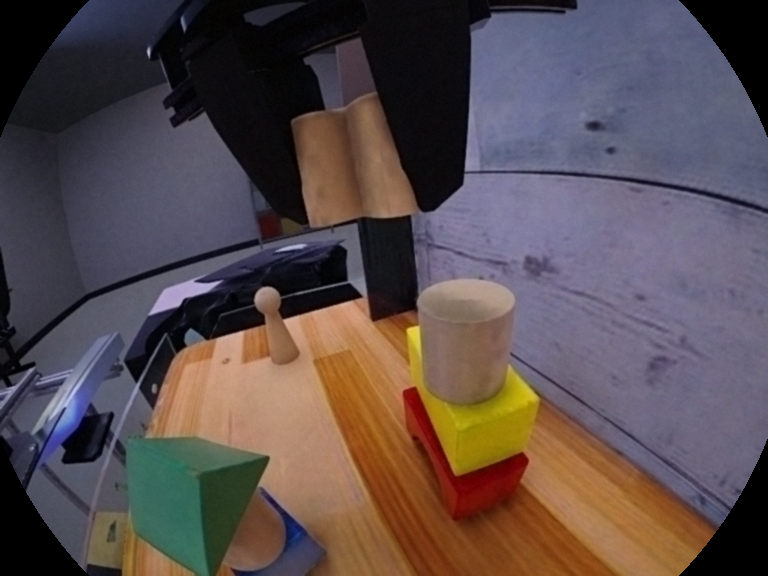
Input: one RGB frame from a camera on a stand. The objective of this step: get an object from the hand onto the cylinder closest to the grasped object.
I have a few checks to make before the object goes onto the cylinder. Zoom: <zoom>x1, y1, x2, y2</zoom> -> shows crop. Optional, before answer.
<zoom>220, 0, 670, 450</zoom>
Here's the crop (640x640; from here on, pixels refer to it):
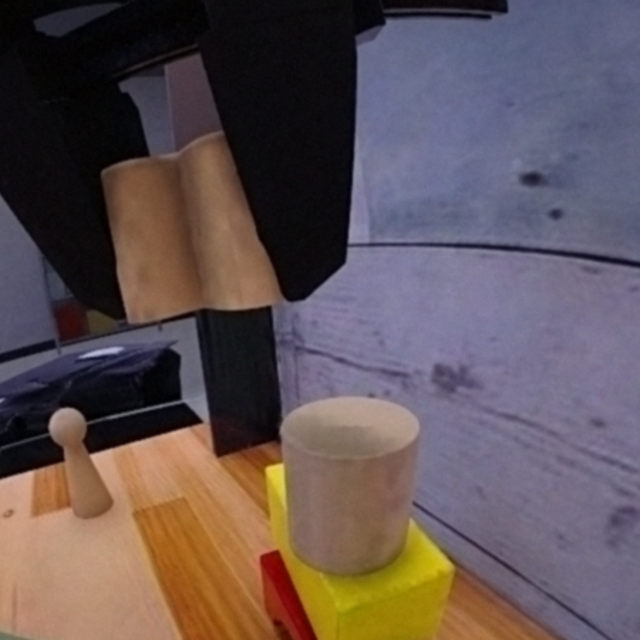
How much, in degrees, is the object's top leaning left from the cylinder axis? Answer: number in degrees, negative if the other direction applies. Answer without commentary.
3
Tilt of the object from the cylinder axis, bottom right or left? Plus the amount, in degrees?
right, 3 degrees
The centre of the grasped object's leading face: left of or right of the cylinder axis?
left
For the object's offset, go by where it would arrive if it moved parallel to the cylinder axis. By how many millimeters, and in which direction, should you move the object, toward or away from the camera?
4.2 mm away from the camera
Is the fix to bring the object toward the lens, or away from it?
Away from the lens, 4.2 mm.
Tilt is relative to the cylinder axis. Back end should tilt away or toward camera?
away
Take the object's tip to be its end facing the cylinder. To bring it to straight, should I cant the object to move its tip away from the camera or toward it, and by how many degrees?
Tip toward the camera, 2°
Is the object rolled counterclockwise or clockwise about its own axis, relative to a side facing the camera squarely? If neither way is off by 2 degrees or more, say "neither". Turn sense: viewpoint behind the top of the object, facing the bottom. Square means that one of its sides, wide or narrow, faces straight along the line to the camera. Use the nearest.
clockwise
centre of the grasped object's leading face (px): (221, 299)
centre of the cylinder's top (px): (350, 421)
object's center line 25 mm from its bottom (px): (194, 158)
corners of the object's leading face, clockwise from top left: (118, 327), (185, 295), (305, 279), (279, 306)
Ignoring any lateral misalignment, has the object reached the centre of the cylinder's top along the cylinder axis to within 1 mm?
no
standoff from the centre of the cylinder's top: 26.8 mm
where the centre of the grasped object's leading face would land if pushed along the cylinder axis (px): (239, 438)
